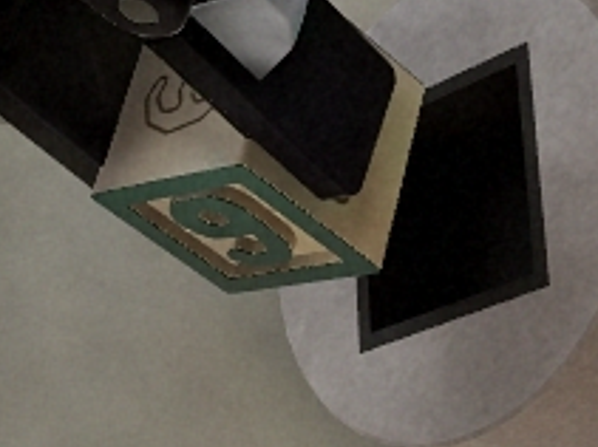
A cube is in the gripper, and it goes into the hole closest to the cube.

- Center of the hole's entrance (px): (442, 199)
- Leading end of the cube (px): (327, 192)
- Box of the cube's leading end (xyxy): [228, 88, 428, 294]
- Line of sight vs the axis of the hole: 47°
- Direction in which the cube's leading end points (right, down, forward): [0.64, 0.52, 0.57]
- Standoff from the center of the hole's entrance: 21.8 mm
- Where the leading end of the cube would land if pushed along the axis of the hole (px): (431, 227)
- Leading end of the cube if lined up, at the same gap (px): (338, 163)
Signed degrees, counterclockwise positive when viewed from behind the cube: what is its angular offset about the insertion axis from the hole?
-8
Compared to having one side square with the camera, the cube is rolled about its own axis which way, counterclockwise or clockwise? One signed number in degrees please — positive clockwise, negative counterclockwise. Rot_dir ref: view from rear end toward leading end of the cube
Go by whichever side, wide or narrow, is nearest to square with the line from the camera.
-34
